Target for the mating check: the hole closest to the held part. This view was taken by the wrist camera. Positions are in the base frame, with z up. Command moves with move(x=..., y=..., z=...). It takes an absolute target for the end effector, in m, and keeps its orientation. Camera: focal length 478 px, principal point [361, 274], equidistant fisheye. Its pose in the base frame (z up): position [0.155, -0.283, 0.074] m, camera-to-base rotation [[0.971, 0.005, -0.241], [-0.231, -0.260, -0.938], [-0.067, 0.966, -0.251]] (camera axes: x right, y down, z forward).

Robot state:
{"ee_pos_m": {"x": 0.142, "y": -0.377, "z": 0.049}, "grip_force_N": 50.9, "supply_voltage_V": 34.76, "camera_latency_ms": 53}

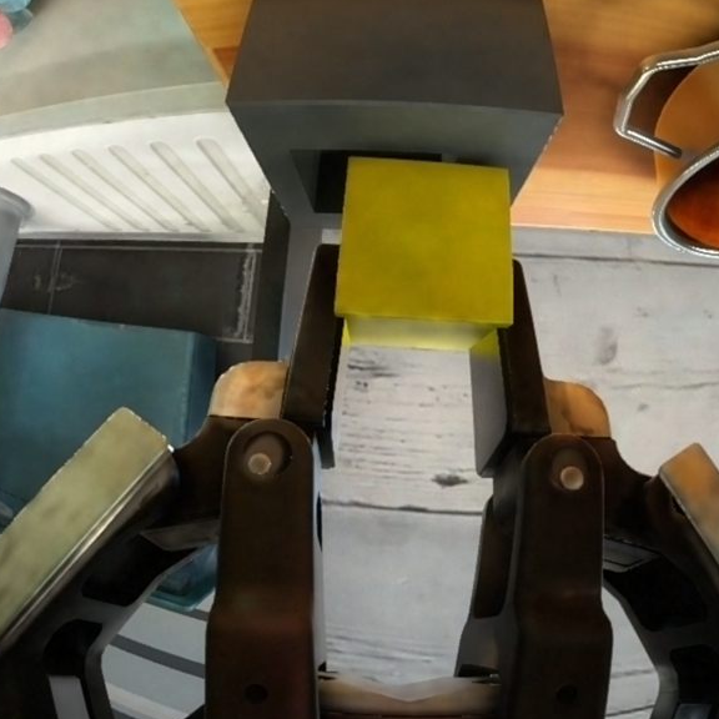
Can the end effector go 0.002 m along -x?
move(x=0.140, y=-0.377, z=0.049)

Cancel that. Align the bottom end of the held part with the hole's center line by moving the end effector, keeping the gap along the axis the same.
move(x=0.132, y=-0.378, z=0.049)
